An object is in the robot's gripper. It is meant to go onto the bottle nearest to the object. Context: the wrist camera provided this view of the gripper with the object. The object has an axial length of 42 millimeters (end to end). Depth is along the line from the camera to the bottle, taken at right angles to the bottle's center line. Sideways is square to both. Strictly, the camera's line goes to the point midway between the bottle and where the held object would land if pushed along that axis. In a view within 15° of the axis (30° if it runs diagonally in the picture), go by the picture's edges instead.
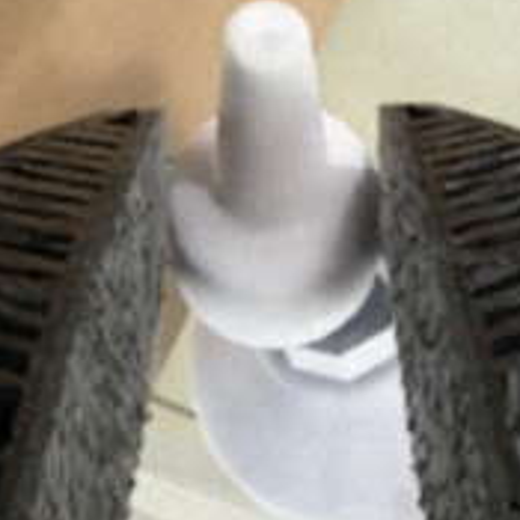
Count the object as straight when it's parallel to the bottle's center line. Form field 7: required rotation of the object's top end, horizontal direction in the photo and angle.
Left, 7°
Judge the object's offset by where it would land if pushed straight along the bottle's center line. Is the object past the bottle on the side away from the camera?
Yes
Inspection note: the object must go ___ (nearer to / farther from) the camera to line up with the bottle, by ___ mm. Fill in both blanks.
Nearer to, 3.0 mm
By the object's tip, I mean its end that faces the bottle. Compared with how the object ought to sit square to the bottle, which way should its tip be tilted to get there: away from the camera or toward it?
Away from the camera
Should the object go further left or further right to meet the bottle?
right
